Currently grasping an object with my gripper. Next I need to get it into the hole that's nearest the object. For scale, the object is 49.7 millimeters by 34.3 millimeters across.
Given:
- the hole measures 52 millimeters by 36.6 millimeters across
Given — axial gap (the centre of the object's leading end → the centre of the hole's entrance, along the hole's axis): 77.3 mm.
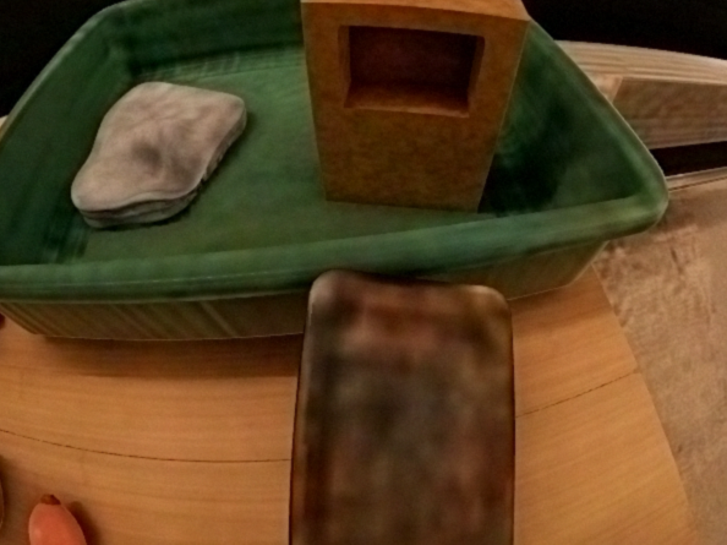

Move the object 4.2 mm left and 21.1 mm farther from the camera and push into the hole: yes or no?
No. That move goes the wrong way. Tilt the object's rear end 2 deg left and 7 deg closer to the camera, pivoting on its leading end. Turn it 12 deg counterclockwise, as seen from its rear end. Shift the object 4.2 mm left and 21.1 mm closer to the camera. Then guide it straight in.

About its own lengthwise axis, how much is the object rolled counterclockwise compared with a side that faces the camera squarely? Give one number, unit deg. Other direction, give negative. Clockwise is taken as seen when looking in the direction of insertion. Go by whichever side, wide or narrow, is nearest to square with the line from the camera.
-13
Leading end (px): (400, 295)
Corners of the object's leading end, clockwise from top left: (325, 261), (500, 283), (453, 317), (318, 302)
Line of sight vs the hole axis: 32 deg
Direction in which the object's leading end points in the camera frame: [0.02, -0.83, 0.56]
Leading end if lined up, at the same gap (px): (387, 255)
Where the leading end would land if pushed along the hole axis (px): (414, 118)
